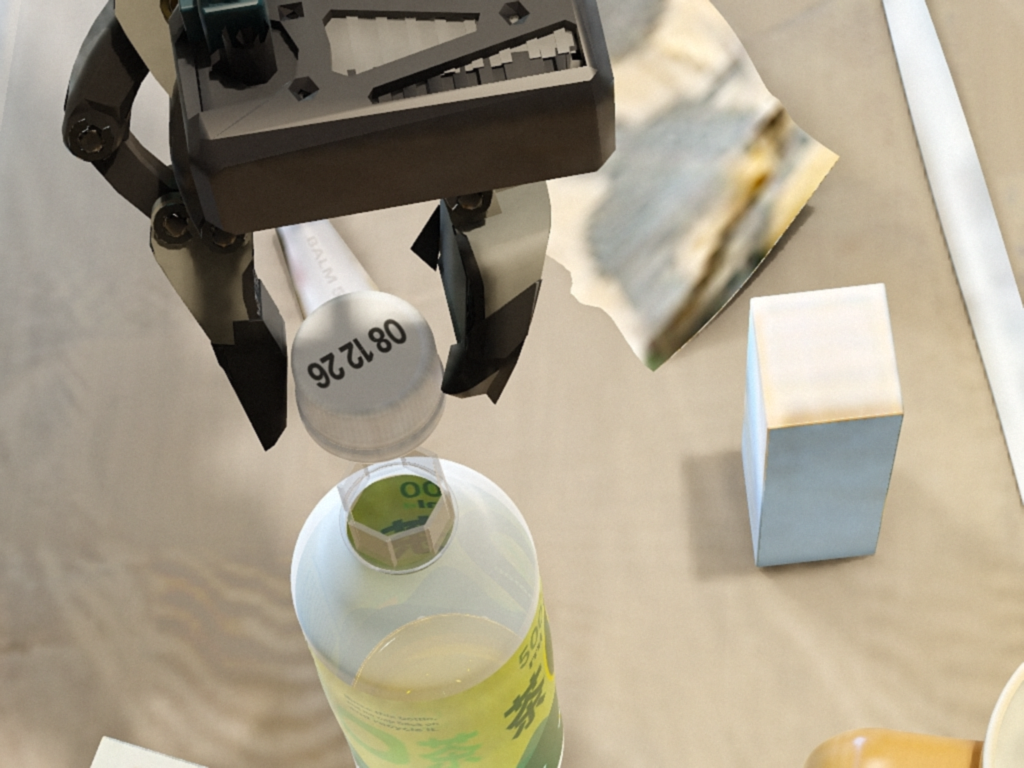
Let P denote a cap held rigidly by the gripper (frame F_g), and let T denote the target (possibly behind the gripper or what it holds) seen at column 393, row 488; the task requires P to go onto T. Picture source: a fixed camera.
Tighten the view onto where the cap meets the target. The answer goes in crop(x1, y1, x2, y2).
crop(120, 250, 550, 680)
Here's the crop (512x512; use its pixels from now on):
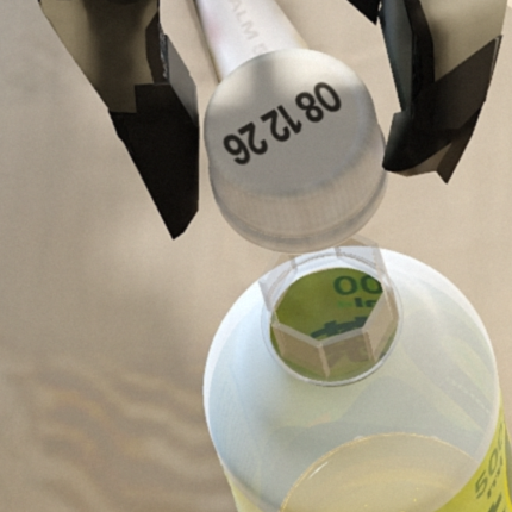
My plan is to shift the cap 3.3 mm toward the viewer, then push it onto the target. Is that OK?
Not yet. That move goes the wrong way. Swing the cap's top 3.8 degrees toward the viewer, pivoting on its lower end. Shift the cap 3.3 mm away from the viewer. Then push it straight on.
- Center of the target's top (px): (325, 283)
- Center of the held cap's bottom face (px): (301, 177)
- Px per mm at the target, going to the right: 5.1
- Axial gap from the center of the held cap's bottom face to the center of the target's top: 57.8 mm
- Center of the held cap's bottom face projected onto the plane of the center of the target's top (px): (333, 297)
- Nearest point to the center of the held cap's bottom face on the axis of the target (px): (291, 162)
